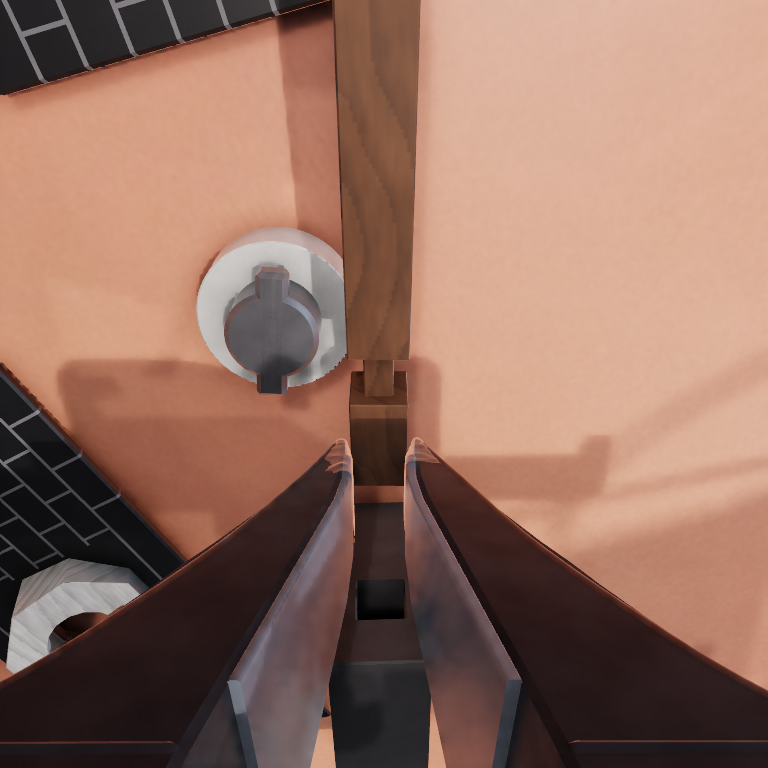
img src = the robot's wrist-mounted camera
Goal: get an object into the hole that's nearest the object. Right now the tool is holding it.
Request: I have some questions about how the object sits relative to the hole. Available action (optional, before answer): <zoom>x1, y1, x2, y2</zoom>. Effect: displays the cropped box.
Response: <zoom>110, 240, 540, 670</zoom>
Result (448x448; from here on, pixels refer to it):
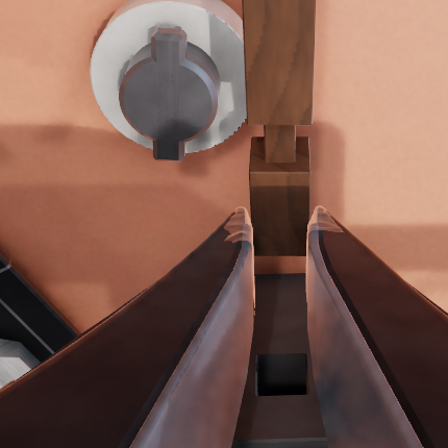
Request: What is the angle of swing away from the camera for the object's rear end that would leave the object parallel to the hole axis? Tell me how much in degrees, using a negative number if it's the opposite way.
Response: 7
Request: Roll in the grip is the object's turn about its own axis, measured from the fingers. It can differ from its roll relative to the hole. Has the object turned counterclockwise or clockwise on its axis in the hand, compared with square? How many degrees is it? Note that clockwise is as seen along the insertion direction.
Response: 0 deg
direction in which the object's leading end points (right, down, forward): [0.00, 0.79, 0.61]
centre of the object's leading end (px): (280, 237)
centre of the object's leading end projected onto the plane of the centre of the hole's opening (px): (283, 367)
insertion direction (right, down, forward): [0.01, 0.87, 0.50]
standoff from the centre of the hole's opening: 34.3 mm
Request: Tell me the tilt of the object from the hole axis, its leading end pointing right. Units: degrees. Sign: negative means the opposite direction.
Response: -1
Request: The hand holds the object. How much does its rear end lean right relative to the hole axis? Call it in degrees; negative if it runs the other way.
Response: 1
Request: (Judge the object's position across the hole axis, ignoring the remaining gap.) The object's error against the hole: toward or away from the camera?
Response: Away
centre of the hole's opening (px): (281, 373)
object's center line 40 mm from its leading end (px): (279, 44)
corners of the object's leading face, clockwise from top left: (254, 218), (306, 218), (308, 257), (252, 257)
